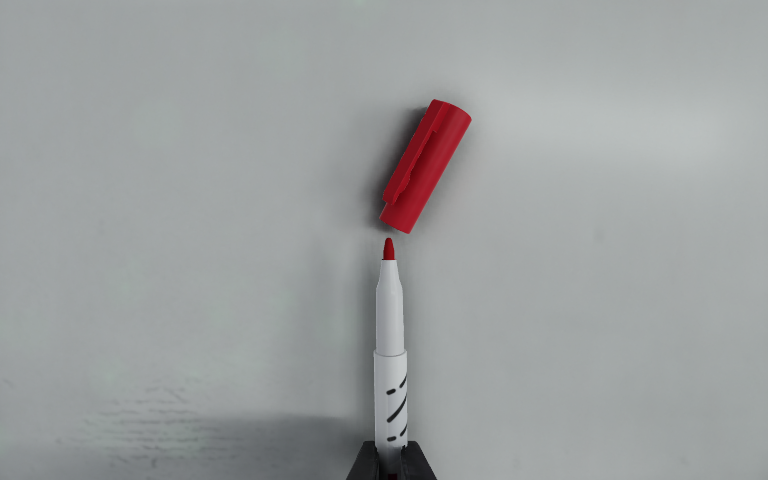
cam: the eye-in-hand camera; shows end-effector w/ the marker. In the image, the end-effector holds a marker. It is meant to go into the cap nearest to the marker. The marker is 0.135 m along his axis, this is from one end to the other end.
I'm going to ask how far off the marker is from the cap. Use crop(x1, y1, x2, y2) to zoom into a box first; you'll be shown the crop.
crop(310, 170, 460, 320)
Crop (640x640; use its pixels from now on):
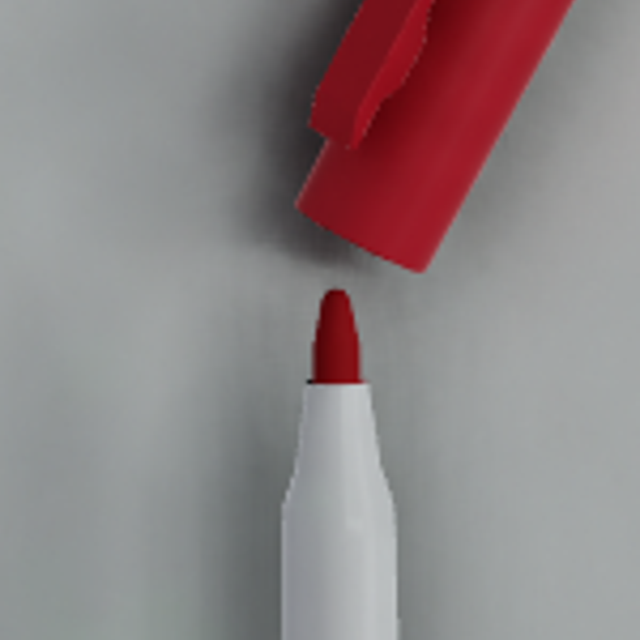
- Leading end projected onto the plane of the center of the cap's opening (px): (356, 247)
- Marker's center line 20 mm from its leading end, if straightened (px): (207, 534)
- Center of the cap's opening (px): (359, 240)
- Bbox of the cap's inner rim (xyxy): [302, 211, 415, 270]

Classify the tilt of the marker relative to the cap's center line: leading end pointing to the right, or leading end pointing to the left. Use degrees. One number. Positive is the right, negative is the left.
-28
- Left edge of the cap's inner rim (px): (302, 211)

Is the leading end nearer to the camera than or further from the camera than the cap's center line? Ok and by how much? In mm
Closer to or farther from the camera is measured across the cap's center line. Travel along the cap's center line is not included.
Hard to tell from this view: probably between 15 mm nearer and 2 mm further. A closer look or another angle would help.
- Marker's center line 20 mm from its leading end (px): (339, 566)
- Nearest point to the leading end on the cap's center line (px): (339, 279)
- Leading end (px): (335, 287)
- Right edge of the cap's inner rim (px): (416, 270)
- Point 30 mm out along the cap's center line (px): (176, 592)
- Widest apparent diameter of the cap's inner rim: 127 px
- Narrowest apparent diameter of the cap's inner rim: 10 px
